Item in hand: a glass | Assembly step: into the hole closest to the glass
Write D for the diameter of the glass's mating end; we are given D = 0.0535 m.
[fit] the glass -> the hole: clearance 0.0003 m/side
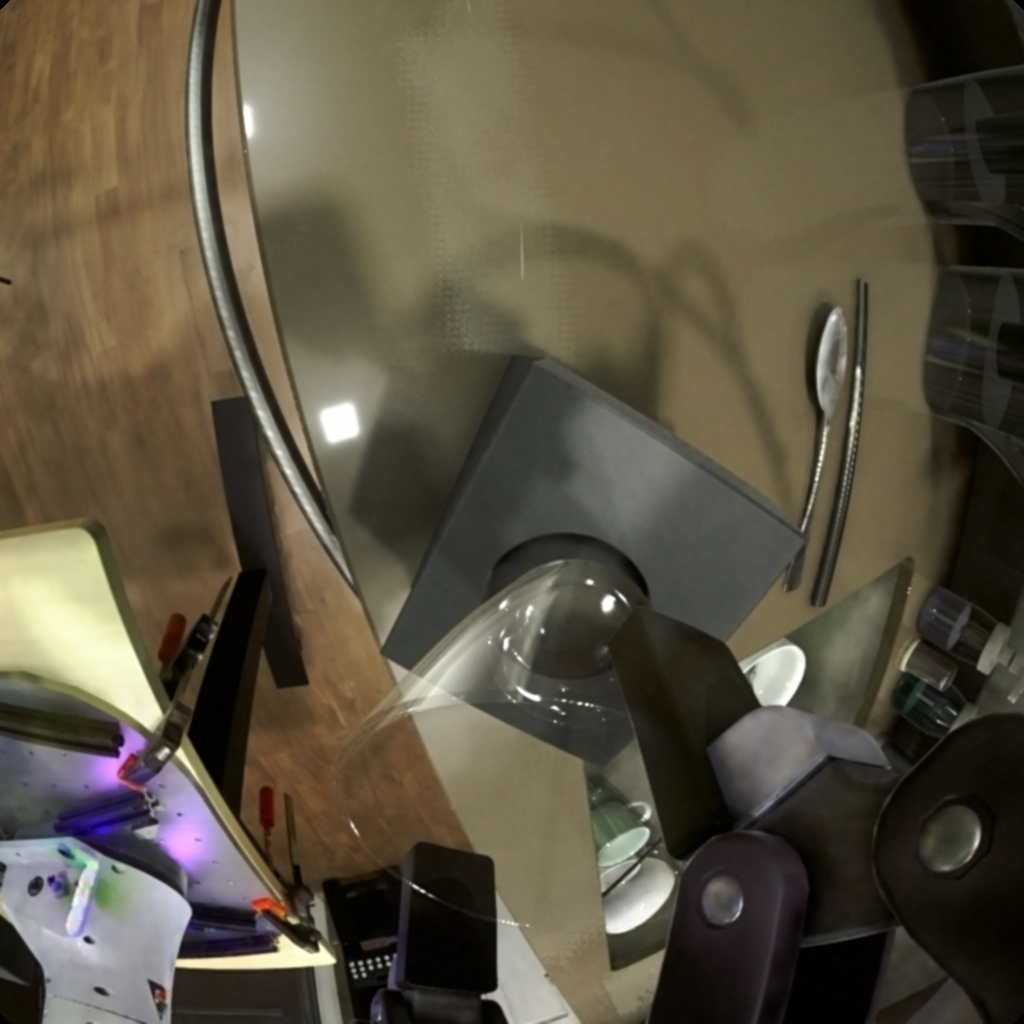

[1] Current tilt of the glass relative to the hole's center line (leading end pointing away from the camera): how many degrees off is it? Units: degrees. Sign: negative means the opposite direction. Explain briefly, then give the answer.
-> Leading end at [574, 626]
50 mm back along its center line: [555, 751]
If it were straight, that would be at [559, 750]
The difference has a component of 1.3 px further from the camera
At about 3.13 px/mm, that's 1.3 / 3.13 = 0.4 mm
Its tail end leans asin(0.4 / 50) = 0° that way
Answer: 0

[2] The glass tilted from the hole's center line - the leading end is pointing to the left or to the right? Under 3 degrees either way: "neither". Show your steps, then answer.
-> Leading end at [574, 626]
50 mm back along its center line: [555, 751]
If it were straight, that would be at [559, 750]
The difference has a component of 3.9 px to the left
At about 4.74 px/mm, that's 3.9 / 4.74 = 0.8 mm
Its tail end leans asin(0.8 / 50) = 1° that way, so its leading end points to the right
Answer: neither

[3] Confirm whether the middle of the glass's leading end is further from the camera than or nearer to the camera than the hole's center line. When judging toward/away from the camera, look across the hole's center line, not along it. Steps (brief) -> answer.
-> Leading end at [574, 626], hole at [565, 612]
Gap along the axis ≈ 10.5 mm
Pushed straight in, it lands at [576, 608]
Its miss has a component of 5.0 px nearer to the camera
Scale that way ≈ 2.73 px/mm
Offset = 5.0 / 2.73 = 1.8 mm
Answer: Nearer

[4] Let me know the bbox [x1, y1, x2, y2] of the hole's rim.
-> [480, 532, 650, 679]

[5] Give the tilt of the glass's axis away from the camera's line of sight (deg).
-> 33 degrees
